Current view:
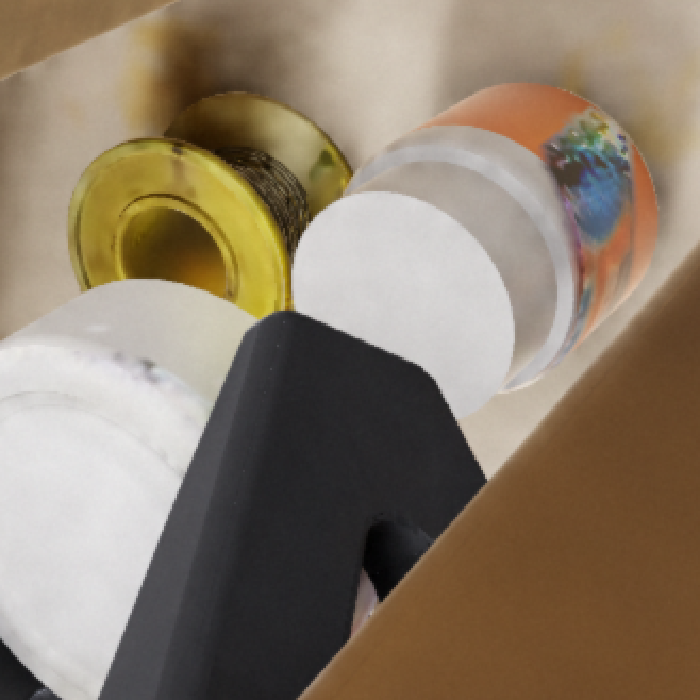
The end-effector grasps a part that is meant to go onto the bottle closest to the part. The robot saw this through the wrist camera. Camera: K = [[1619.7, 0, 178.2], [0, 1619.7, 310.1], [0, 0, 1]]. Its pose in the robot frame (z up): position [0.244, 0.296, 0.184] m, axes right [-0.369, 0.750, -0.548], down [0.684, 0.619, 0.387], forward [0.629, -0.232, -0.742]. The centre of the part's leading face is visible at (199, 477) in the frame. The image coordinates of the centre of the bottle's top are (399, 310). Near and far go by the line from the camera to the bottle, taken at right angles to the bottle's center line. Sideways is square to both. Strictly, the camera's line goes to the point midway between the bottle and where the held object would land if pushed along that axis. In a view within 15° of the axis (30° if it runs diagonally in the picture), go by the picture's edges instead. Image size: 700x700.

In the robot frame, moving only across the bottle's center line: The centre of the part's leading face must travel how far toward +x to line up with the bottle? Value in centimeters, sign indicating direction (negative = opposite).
+0.8

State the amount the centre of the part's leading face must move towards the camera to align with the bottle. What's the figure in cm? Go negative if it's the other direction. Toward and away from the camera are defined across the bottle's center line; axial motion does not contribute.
-0.8

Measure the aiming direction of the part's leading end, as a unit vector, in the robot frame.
[-0.01, 0.00, -1.00]

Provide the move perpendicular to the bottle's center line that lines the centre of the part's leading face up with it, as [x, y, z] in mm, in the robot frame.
[8.3, -1.5, 0.0]

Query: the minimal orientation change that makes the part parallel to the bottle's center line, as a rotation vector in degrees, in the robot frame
[0, -1, 0]
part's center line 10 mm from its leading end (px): (121, 544)
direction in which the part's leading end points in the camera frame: [0.55, -0.39, 0.73]
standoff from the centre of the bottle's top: 4.4 cm
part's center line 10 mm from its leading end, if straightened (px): (122, 543)
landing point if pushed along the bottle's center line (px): (451, 260)
